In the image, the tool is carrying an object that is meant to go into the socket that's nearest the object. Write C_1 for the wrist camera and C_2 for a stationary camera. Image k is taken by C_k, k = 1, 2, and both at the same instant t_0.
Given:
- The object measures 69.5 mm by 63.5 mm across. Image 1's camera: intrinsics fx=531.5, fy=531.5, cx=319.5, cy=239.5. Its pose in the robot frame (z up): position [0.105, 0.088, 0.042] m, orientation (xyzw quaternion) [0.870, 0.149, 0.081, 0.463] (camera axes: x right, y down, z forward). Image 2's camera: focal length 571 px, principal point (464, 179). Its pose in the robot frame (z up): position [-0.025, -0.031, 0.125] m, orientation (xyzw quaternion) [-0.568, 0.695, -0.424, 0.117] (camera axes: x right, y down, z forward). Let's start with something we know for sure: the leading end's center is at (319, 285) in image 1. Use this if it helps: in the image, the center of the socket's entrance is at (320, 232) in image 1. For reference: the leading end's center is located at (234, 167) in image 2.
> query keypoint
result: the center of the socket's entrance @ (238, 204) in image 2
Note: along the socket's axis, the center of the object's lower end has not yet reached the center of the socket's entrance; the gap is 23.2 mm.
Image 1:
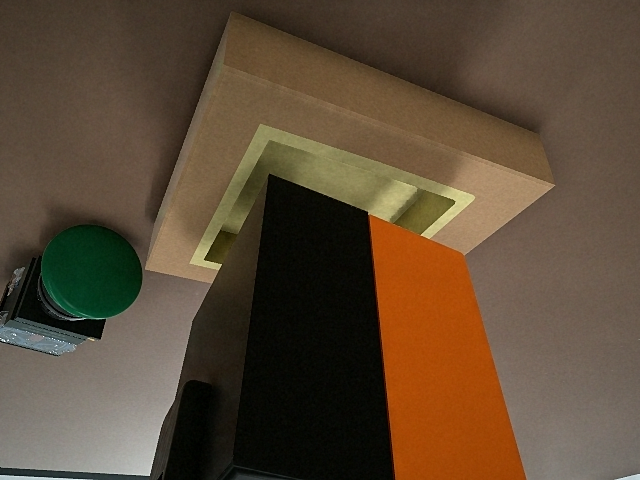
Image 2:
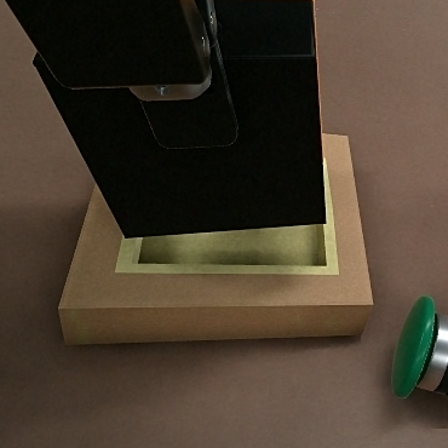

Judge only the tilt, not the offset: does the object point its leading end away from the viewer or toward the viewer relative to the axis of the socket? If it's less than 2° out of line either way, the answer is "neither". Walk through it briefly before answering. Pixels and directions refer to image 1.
If it were straight, the object would be seen about 61° from end-on
It's seen about 48° from end-on
Its back end leans 61 - 48 = 13° toward the viewer, so its leading end points away from the viewer
So: away

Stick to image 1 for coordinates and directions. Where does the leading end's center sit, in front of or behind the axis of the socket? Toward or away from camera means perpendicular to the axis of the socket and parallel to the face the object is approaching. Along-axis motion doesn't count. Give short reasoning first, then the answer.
Image 1: leading end at (319, 285), socket at (320, 232)
Image 2: leading end at (234, 167), socket at (238, 204)
Let g be the gap along the axis, d the offset away from image 1's camera, and s the offset to the right in image 1
s ≈ -0.5 mm
In image 1 it looks 17.1 mm out along the axis: 0.82 g + 0.57 d = 17.1
In image 2 it looks -2.8 mm across the axis (right is positive): 0.89 d - 0.46 s = -2.8
Solving: g = 23.2 mm, d = -3.4 mm
So: in front

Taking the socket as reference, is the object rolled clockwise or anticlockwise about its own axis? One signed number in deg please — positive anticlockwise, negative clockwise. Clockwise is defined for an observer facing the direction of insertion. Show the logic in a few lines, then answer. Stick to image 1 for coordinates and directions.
Across its leading end, its midline runs from (226, 254) to (403, 313)
Matched to the socket, that would run from (225, 255) to (403, 312)
So it's rolled about 1° clockwise
So: -1

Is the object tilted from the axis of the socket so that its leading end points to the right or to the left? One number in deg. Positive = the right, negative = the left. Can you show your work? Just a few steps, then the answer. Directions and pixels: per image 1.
Leading end at (319, 285)
50 mm back along its center line: (318, 432)
If it were straight, that would be at (319, 448)
The difference has a component of 1.3 px to the left
At about 3.83 px/mm, that's 1.3 / 3.83 = 0.3 mm
Its back end leans asin(0.3 / 50) = 0° that way
So: 0
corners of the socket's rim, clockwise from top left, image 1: (269, 138), (459, 200), (354, 294), (203, 260)
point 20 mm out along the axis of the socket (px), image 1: (321, 282)
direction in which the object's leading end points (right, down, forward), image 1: [0.00, -0.68, 0.73]
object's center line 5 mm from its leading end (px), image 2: (232, 159)
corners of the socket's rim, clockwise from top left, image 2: (154, 147), (317, 161), (327, 266), (130, 263)
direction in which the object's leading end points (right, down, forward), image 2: [-0.15, 0.65, 0.75]
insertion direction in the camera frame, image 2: [-0.32, 0.72, 0.61]
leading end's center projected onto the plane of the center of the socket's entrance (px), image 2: (230, 207)
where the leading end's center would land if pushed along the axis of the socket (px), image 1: (319, 227)

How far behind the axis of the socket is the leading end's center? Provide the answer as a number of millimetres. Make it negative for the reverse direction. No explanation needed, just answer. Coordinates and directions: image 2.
-2.0
